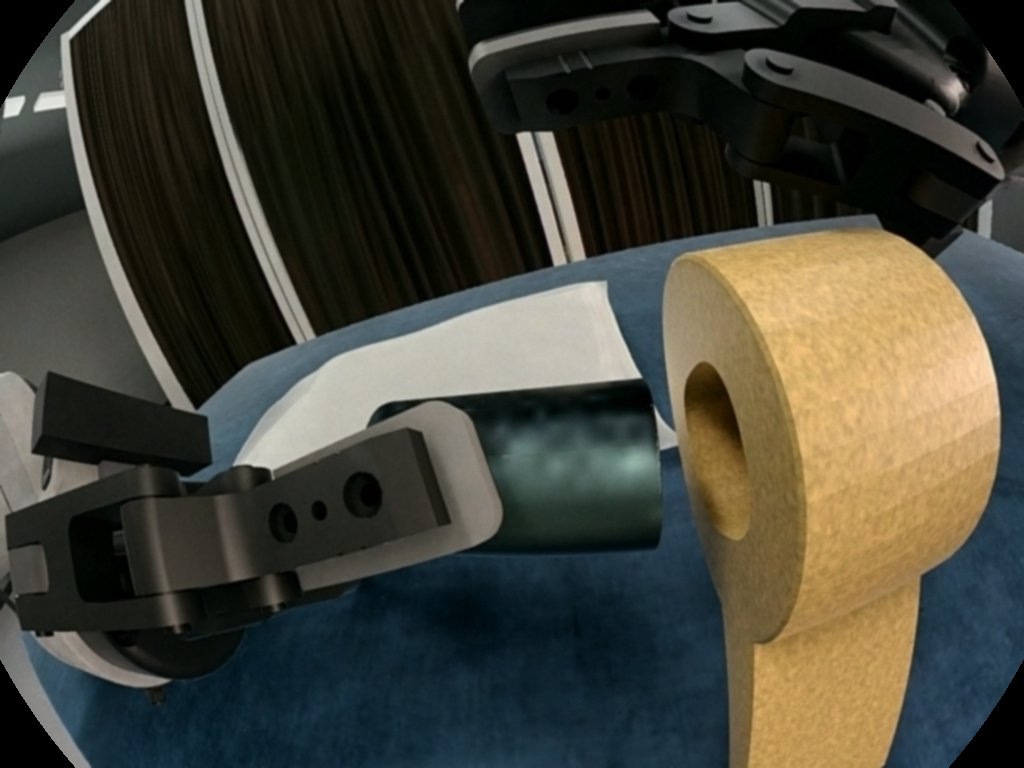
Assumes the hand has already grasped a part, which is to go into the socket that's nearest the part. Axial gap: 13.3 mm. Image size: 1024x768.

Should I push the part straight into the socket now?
No. Swing the part's back end 7° toward the bottom of the picture, pivoting on its leading end. Then push it straight in.
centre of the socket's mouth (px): (711, 452)
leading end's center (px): (646, 464)
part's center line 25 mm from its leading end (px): (518, 473)
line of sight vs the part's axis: 83°
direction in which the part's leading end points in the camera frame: [0.98, -0.09, -0.20]
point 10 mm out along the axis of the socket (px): (663, 464)
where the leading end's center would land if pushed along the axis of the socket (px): (711, 449)
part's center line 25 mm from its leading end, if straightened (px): (520, 488)
